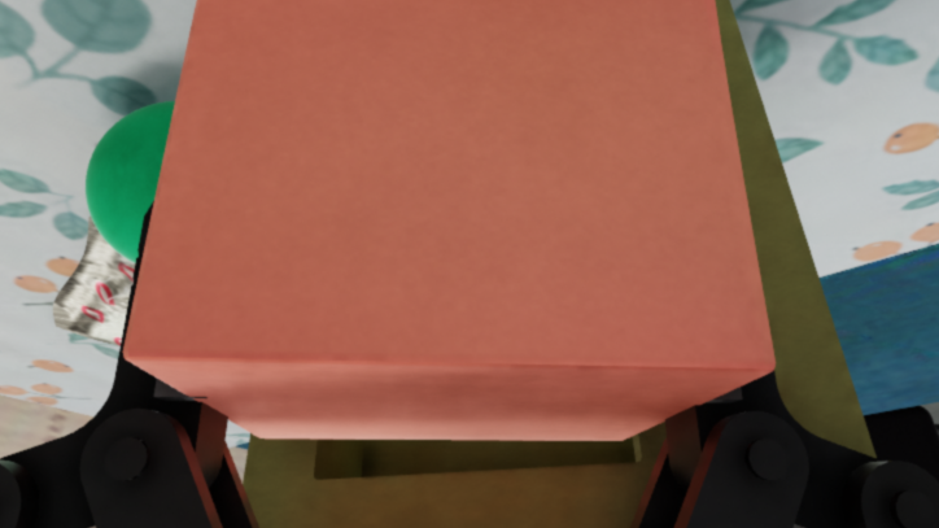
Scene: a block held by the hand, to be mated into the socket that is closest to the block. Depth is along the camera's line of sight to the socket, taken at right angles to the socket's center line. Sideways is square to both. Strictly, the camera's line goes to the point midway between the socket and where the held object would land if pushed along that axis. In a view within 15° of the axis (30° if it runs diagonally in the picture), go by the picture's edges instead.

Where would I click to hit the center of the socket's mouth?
(470, 324)

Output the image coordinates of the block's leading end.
(446, 273)

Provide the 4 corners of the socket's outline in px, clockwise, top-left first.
(340, 220), (604, 191), (642, 462), (313, 480)

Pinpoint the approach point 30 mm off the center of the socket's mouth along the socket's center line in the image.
(444, 266)

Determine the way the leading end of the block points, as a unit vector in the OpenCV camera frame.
[-0.08, 0.43, 0.90]

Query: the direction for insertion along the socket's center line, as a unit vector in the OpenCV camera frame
[0.19, 0.55, 0.81]

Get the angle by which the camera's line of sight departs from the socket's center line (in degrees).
26

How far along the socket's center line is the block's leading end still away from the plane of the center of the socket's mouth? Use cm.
2.7 cm

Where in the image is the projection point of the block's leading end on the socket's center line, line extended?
(447, 273)

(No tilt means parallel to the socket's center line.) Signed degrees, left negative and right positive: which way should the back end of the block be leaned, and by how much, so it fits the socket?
-10°

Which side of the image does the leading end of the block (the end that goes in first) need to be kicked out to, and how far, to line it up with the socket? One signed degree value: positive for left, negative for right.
-10°

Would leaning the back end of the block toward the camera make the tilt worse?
Yes

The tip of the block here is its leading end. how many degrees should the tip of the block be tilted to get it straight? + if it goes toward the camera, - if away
+14°

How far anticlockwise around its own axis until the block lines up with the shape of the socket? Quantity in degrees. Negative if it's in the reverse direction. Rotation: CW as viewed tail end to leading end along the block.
+1

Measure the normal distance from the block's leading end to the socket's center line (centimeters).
0.0

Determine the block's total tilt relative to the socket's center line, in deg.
17
